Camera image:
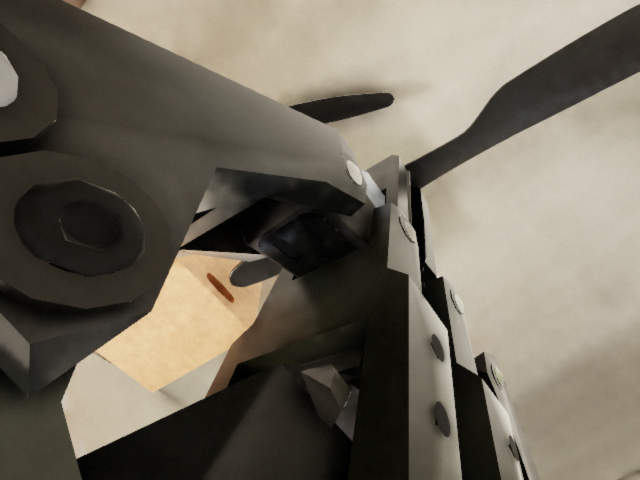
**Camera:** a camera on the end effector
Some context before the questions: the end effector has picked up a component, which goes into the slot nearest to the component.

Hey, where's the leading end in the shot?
[231, 282]
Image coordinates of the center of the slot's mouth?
[220, 288]
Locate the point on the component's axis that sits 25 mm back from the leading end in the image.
[285, 250]
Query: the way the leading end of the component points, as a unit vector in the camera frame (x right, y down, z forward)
[-0.82, 0.48, 0.32]
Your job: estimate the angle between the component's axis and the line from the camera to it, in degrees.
57
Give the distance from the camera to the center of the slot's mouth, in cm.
14.2 cm
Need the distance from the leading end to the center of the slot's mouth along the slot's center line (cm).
0.50
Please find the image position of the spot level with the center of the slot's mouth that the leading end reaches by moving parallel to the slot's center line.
[221, 288]
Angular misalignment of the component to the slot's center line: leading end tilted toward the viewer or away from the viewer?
Away
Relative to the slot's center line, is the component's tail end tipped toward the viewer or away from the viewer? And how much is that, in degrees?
5° toward
